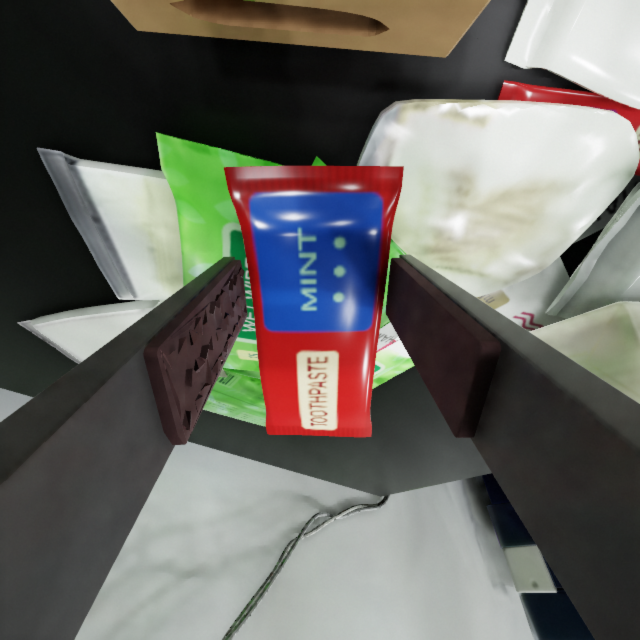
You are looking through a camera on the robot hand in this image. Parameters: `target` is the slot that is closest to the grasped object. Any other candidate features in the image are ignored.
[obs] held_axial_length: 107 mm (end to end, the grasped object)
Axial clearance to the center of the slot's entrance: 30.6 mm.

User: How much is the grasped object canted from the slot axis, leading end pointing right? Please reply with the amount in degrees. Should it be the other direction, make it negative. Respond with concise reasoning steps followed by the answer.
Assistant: Leading end at [314, 164]
50 mm back along its center line: [318, 328]
If it were straight, that would be at [306, 340]
The difference has a component of 13.7 px right
At about 3.01 px/mm, that's 13.7 / 3.01 = 4.6 mm
Its rear end leans asin(4.6 / 50) = 5° that way, so its leading end points left
Answer: -5

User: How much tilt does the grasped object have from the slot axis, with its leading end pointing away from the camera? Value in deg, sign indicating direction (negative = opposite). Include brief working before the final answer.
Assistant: If it were straight, the grasped object would be seen about 79° from end-on
It's seen about 90° from end-on
Its rear end leans 90 - 79 = 11° farther from the camera, so its leading end points closer to the camera
Answer: -11

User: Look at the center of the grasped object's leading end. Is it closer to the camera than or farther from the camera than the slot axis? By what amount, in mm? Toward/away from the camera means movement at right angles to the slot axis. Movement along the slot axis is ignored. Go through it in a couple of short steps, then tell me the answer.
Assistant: Leading end at [314, 164], slot at [283, 17]
Gap along the axis ≈ 30.6 mm
Pushed straight in, it lands at [321, 19]
Its miss has a component of 3.3 px closer to the camera
Scale that way ≈ 2.99 px/mm
Offset = 3.3 / 2.99 = 1.1 mm
Answer: closer, 1.1 mm

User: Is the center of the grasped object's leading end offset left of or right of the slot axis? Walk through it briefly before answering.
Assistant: Leading end at [314, 164], slot at [283, 17]
Gap along the axis ≈ 30.6 mm
Pushed straight in, it lands at [321, 19]
Its miss has a component of 38.8 px right
Scale that way ≈ 4.3 px/mm
Offset = 38.8 / 4.3 = 9.0 mm
Answer: right
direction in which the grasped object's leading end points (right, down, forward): [-0.02, -0.88, -0.47]
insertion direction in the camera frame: [0.06, -0.95, -0.29]
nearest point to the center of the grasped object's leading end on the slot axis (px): [280, 163]
